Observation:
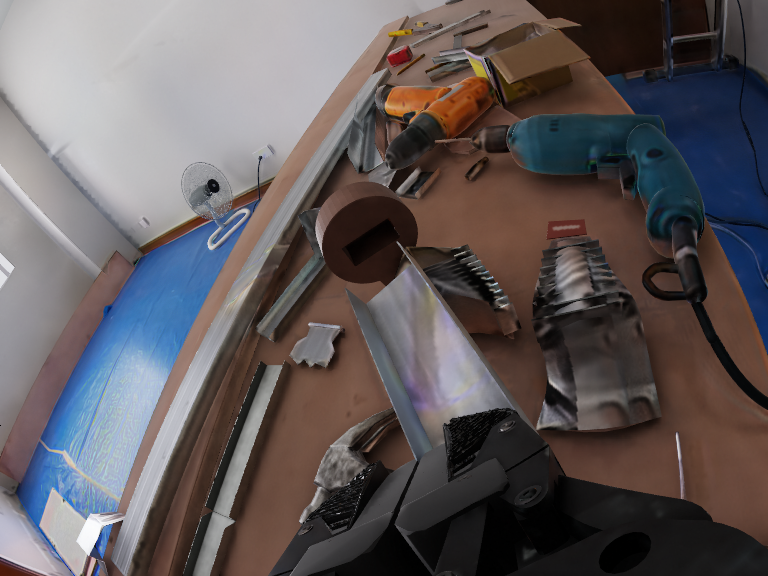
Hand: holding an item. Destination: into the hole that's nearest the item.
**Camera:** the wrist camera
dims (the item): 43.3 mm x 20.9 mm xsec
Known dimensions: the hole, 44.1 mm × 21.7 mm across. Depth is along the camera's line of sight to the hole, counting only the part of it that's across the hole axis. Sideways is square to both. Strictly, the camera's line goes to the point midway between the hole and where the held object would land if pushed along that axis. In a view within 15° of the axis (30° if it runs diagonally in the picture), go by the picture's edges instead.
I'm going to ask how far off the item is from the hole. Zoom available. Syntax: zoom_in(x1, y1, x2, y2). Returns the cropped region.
zoom_in(160, 40, 540, 420)
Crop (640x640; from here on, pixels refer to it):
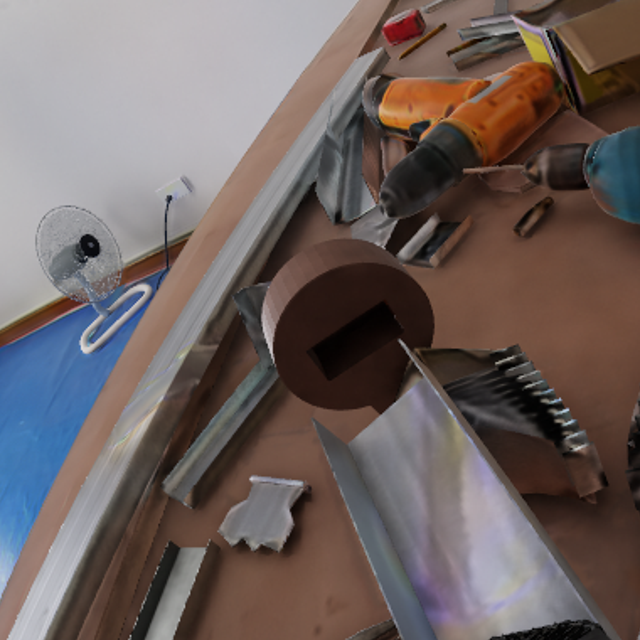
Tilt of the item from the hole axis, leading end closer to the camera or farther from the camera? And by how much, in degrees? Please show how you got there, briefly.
Leading end at (371, 394)
50 mm back along its center line: (418, 477)
If it were straight, that would be at (419, 481)
The difference has a component of 3.8 px closer to the camera
At about 2.2 px/mm, that's 3.8 / 2.2 = 1.7 mm
Its tail end leans asin(1.7 / 50) = 2° that way, so its leading end points farther from the camera
Answer: 2° farther
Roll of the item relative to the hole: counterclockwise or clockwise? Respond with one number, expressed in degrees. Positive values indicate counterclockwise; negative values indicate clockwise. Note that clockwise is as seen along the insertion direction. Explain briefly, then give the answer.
Across its leading end, its midline runs from (329, 432) to (415, 355)
Matched to the hole, that would run from (323, 426) to (420, 362)
So it's rolled about 10° counterclockwise
Answer: 10
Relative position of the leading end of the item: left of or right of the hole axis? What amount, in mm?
5.3 mm left
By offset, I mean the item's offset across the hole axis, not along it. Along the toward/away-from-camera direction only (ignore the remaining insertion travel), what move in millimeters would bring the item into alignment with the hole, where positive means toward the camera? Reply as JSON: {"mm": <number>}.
{"mm": -21.4}
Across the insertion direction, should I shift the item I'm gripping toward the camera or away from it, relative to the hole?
I should shift it away from the camera.
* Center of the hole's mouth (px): (356, 341)
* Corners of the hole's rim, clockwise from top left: (305, 351), (385, 299), (405, 331), (328, 381)
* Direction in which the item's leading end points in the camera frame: [-0.30, -0.54, 0.79]
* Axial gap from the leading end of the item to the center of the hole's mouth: 68.5 mm
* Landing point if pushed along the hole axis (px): (327, 312)
